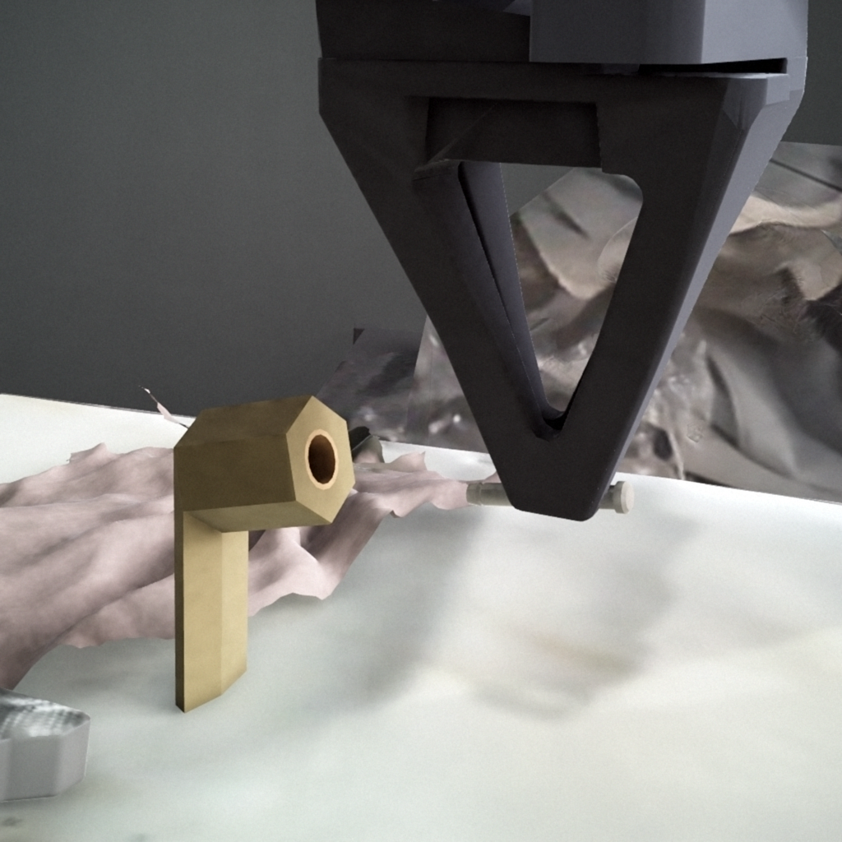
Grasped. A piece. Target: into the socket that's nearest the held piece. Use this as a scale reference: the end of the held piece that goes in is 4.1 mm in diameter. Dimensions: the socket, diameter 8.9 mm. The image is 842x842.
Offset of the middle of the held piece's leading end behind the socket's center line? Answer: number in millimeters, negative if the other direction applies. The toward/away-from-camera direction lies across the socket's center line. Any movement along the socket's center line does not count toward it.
9.2

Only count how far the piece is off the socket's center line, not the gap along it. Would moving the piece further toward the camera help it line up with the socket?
Yes

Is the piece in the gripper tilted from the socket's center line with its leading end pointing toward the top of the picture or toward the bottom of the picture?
Up

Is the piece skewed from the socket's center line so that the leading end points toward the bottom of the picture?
No

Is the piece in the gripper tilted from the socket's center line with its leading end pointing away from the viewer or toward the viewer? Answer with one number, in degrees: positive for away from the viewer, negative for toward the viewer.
0
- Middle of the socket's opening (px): (322,459)
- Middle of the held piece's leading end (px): (470,493)
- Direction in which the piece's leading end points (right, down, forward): [-0.88, 0.01, 0.47]
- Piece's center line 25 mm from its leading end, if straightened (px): (603,482)
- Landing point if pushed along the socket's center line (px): (353,504)
